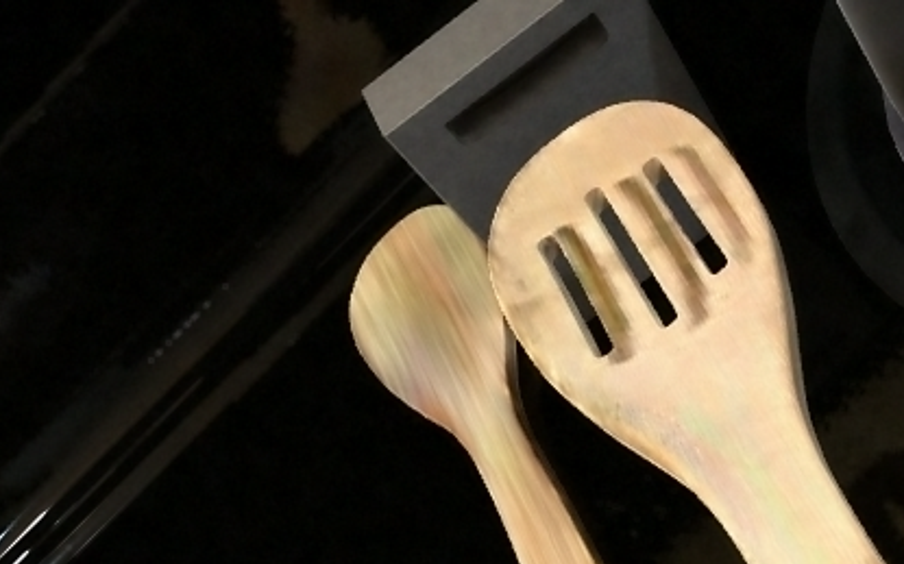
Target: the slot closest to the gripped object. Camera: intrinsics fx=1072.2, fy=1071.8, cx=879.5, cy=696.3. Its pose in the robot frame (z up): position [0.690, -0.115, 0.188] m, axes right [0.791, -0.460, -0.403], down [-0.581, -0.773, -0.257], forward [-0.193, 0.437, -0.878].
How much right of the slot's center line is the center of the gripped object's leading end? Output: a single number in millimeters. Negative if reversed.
-0.2
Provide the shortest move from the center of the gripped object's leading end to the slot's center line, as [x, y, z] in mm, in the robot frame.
[-2.0, 0.0, -11.1]
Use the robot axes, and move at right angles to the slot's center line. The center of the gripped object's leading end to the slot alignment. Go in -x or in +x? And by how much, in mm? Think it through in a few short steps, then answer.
Move right ≈ 0.2 mm, along [0.98, 0.00, -0.20]
Move away from the camera ≈ 11.3 mm, along [-0.20, 0.00, -0.98]
x: 0.2 × 0.98 + 11.3 × -0.2 = -2.1 mm
Final answer: -x, 2.1 mm
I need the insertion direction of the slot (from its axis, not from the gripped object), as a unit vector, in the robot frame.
[0.00, 1.00, 0.00]
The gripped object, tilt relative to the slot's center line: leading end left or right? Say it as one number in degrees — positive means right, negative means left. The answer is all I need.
0
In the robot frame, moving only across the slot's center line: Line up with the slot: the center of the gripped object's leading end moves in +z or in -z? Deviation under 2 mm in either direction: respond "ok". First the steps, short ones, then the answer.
Move right ≈ 0.2 mm, along [0.98, 0.00, -0.20]
Move away from the camera ≈ 11.3 mm, along [-0.20, 0.00, -0.98]
z: 0.2 × -0.2 + 11.3 × -0.98 = -11.1 mm
Final answer: -z
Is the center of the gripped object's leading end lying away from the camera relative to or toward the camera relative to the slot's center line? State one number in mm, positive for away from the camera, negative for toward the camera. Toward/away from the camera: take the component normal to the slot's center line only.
-11.3
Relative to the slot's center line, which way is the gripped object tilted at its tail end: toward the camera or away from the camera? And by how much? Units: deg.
Toward, 1 deg
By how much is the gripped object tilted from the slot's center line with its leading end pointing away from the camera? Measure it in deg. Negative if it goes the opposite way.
+1
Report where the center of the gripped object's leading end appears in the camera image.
[564, 143]
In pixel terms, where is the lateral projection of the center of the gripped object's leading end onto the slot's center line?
[589, 182]
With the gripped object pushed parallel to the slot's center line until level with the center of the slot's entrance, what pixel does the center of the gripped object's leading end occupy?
[504, 44]
